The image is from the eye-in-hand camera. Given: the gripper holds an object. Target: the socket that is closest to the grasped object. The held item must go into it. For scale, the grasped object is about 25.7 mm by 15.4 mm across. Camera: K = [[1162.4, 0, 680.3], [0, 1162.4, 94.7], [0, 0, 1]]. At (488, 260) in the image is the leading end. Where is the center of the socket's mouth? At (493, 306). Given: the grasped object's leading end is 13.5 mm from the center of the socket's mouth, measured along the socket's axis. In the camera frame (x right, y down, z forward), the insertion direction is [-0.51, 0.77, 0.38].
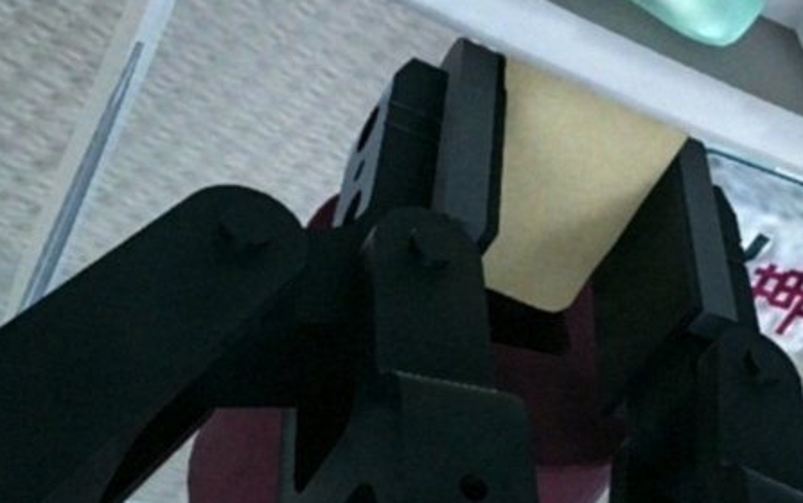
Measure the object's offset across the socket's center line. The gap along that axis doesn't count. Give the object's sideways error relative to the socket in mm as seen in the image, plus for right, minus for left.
-4.5 mm

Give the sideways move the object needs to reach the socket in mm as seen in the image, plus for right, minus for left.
+4.5 mm

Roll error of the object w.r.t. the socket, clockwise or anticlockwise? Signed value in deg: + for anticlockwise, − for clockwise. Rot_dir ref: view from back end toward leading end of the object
-9.3

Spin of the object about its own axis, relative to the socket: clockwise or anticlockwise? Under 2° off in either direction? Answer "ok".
Clockwise

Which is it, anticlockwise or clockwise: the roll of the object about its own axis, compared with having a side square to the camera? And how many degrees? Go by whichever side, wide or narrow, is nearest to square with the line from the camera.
Anticlockwise, 19.2°

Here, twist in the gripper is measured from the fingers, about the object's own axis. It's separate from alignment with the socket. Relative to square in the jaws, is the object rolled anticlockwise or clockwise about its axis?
Clockwise

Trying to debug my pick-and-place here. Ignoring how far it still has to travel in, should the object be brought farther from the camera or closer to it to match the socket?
Farther

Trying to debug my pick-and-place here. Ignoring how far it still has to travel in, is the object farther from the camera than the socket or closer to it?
Closer
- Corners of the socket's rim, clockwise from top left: (411, 252), (557, 289), (575, 360), (420, 326)
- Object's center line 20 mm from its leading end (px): (554, 158)
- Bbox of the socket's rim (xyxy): [411, 252, 575, 360]
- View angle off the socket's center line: 54.0°
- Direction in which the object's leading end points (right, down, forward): [-0.52, 0.76, 0.39]
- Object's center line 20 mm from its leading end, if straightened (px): (552, 156)
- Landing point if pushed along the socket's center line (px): (447, 324)
